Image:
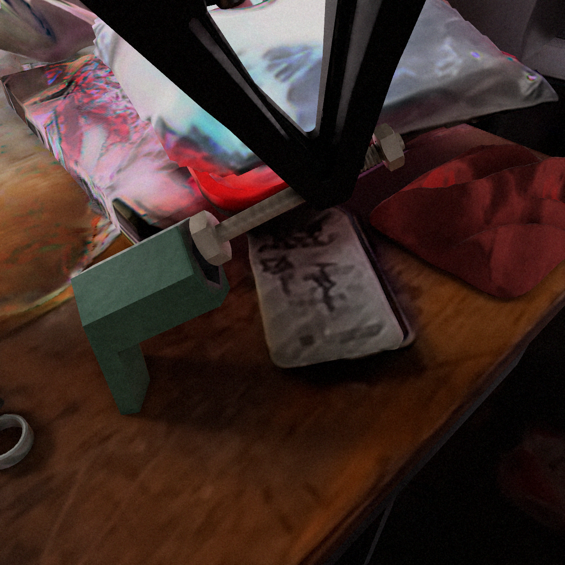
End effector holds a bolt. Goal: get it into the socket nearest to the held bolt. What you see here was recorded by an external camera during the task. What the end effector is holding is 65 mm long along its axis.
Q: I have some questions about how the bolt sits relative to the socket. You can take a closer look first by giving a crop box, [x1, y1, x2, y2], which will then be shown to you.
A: [160, 140, 370, 350]
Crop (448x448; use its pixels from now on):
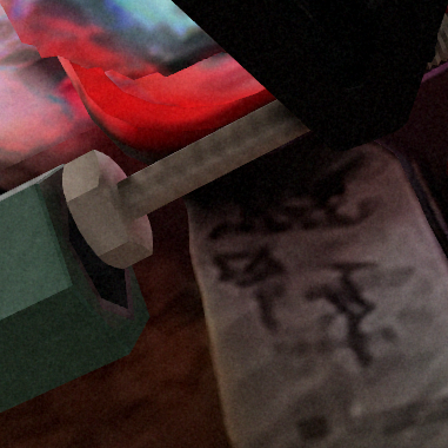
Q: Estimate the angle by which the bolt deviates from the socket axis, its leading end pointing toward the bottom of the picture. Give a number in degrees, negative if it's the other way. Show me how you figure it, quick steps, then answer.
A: Leading end at (89, 220)
50 mm back along its center line: (407, 56)
If it were straight, that would be at (410, 63)
The difference has a component of 8.0 px toward the top of the picture
At about 7.54 px/mm, that's 8.0 / 7.54 = 1.1 mm
Its tail end leans asin(1.1 / 50) = 1° that way, so its leading end points toward the bottom of the picture
=> 1
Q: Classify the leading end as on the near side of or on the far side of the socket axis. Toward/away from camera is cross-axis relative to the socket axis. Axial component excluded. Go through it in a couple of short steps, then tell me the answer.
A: Leading end at (89, 220), socket at (98, 254)
Gap along the axis ≈ 1.9 mm
Pushed straight in, it lands at (78, 225)
Its miss has a component of 4.7 px to the near side
Scale that way ≈ 2.18 px/mm
Offset = 4.7 / 2.18 = 2.2 mm
=> near side
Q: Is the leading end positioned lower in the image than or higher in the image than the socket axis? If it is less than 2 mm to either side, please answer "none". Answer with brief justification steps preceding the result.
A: Leading end at (89, 220), socket at (98, 254)
Gap along the axis ≈ 1.9 mm
Pushed straight in, it lands at (78, 225)
Its miss has a component of 35.1 px toward the top of the picture
Scale that way ≈ 6.96 px/mm
Offset = 35.1 / 6.96 = 5.0 mm
=> higher
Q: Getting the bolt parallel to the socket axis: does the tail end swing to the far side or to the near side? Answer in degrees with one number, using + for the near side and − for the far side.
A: 1
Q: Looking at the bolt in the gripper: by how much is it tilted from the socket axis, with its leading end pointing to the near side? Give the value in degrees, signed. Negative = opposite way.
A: 1
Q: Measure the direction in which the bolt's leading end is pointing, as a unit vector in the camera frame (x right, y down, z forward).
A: [-0.89, 0.43, 0.18]
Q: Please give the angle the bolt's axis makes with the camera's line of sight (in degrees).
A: 73
